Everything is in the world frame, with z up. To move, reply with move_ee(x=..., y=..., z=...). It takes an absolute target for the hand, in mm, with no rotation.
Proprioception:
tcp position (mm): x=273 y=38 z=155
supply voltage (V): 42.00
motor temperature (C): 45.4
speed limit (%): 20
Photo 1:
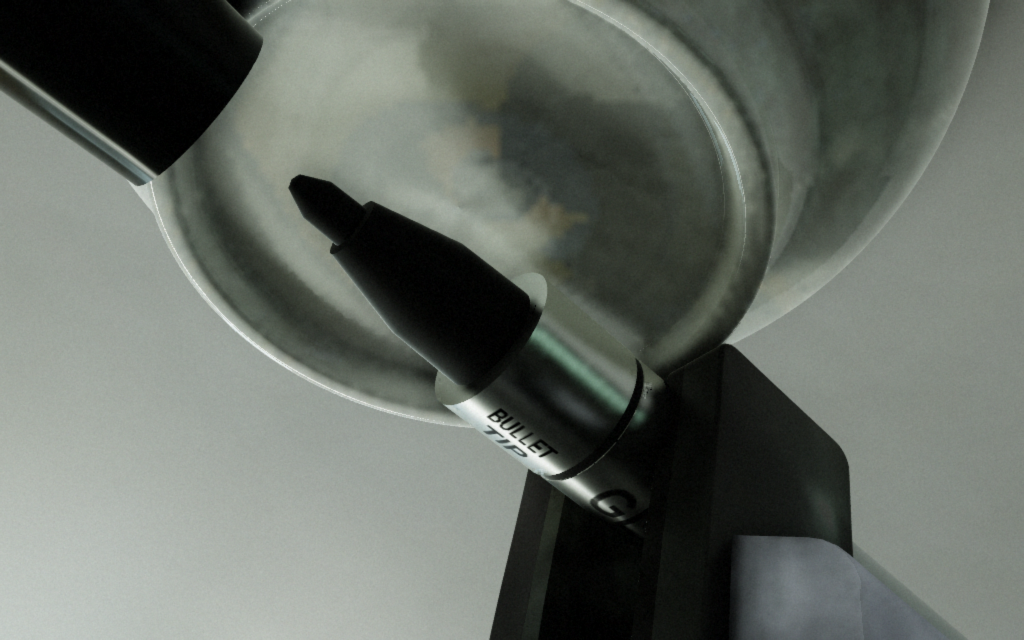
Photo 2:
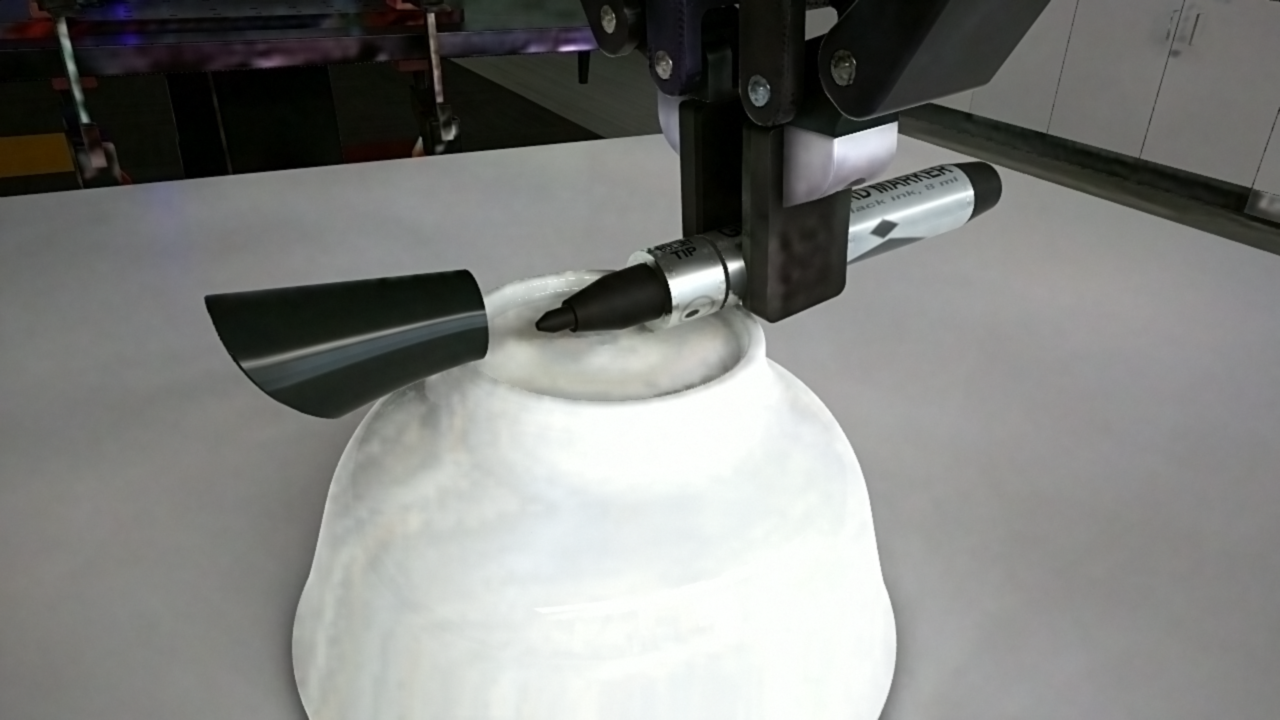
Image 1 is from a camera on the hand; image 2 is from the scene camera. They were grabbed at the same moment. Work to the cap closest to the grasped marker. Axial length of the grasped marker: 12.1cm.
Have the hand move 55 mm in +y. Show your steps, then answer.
Now at x=273 y=38 z=155
Move by x=0 y=55 z=0
x: 273 + 0 = 273
y: 38 + 55 = 93
z: 155 + 0 = 155
=> move_ee(x=273, y=93, z=155)
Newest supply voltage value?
42.00 V
